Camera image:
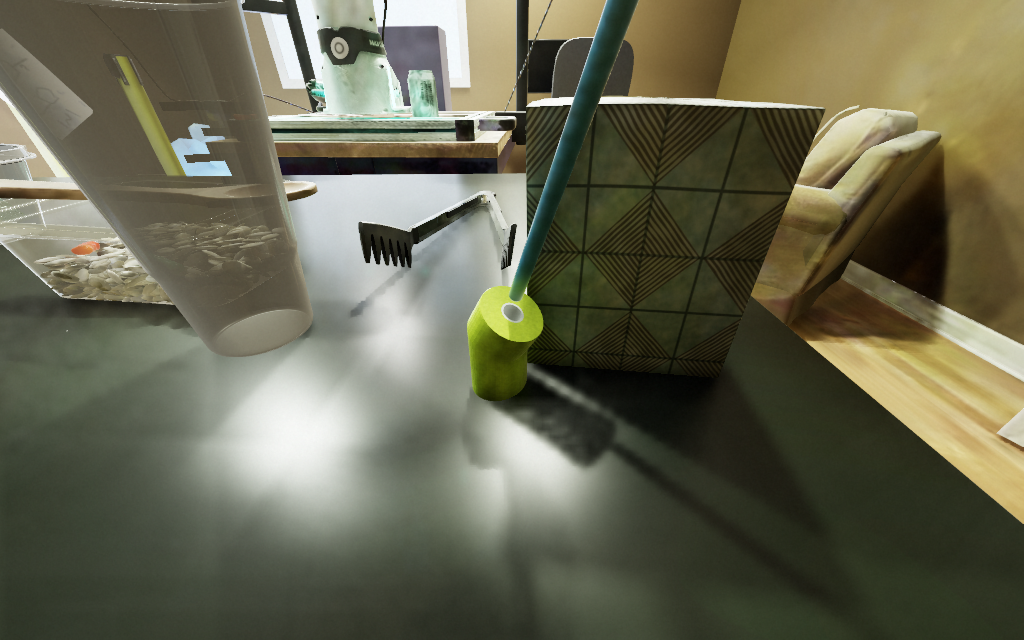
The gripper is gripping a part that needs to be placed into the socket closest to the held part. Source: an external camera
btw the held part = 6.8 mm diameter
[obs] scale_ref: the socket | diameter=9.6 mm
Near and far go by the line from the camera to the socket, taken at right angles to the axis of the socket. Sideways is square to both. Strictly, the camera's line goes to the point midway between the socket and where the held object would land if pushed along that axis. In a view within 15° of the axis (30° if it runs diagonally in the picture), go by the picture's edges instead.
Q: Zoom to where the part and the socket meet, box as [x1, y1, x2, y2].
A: [460, 240, 560, 340]
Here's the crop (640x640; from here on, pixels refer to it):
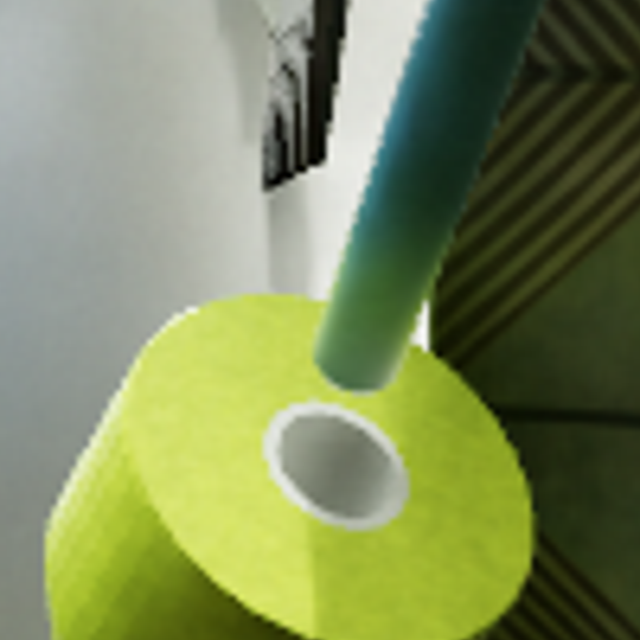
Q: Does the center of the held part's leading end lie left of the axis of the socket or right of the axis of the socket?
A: Left
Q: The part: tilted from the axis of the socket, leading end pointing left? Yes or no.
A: No
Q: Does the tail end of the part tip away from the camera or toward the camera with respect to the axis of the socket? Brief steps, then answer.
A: If it were straight, the part would be seen about 48° from end-on
It's seen about 40° from end-on
Its tail end leans 48 - 40 = 8° toward the camera, so its leading end points away from the camera
So: Toward
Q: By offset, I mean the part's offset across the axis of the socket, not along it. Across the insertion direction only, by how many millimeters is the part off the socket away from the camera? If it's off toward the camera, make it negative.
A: +4.4 mm
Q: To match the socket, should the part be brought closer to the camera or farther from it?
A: Closer
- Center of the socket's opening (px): [337, 464]
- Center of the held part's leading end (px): [353, 364]
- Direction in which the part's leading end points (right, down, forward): [-0.21, 0.55, 0.81]
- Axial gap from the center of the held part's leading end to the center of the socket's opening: 5.2 mm
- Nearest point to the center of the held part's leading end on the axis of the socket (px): [366, 422]
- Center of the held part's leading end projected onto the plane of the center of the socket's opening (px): [325, 406]
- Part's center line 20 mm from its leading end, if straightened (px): [476, 180]
